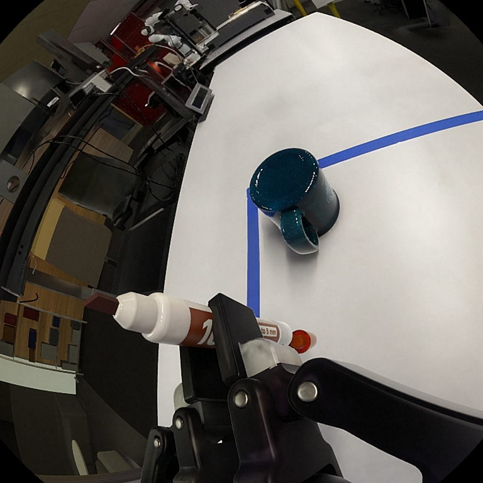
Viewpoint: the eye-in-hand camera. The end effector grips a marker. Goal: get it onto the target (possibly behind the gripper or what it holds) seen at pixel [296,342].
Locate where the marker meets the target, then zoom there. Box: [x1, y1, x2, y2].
[240, 280, 340, 380]
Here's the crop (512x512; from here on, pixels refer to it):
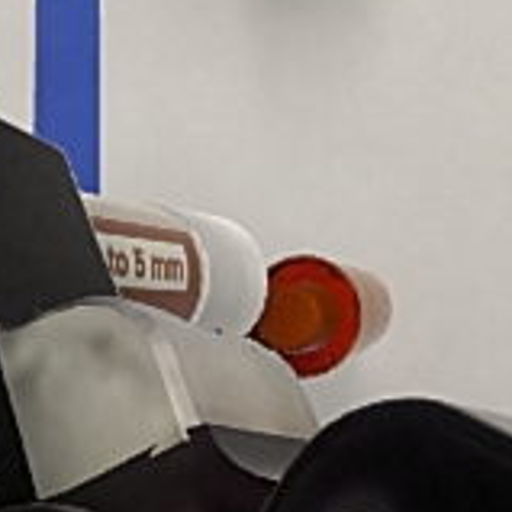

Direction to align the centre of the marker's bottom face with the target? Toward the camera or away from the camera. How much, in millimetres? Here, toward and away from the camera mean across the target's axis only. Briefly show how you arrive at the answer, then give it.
Leading end at (203, 284), target at (286, 318)
Gap along the axis ≈ 23.2 mm
Pushed straight on, it lands at (274, 282)
Its miss has a component of 10.2 px away from the camera
Scale that way ≈ 6.43 px/mm
Offset = 10.2 / 6.43 = 1.6 mm
=> 1.6 mm toward

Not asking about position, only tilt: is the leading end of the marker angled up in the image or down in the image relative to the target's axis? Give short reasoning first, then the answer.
Leading end at (203, 284)
10 mm back along its center line: (164, 281)
If it were straight, that would be at (165, 285)
The difference has a component of 3.4 px up in the image
At about 8.21 px/mm, that's 3.4 / 8.21 = 0.4 mm
Its rear end leans asin(0.4 / 10) = 2° that way, so its leading end points down in the image
=> down

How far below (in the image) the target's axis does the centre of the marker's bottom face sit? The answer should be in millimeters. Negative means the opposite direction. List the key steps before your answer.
Leading end at (203, 284), target at (286, 318)
Gap along the axis ≈ 23.2 mm
Pushed straight on, it lands at (274, 282)
Its miss has a component of 37.1 px up in the image
Scale that way ≈ 6.77 px/mm
Offset = 37.1 / 6.77 = 5.5 mm
=> -5.5
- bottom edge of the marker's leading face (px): (203, 354)
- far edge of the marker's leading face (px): (141, 288)
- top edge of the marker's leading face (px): (201, 215)
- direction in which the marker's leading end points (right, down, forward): [0.60, 0.39, 0.70]
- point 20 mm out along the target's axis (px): (226, 325)
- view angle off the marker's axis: 27 degrees
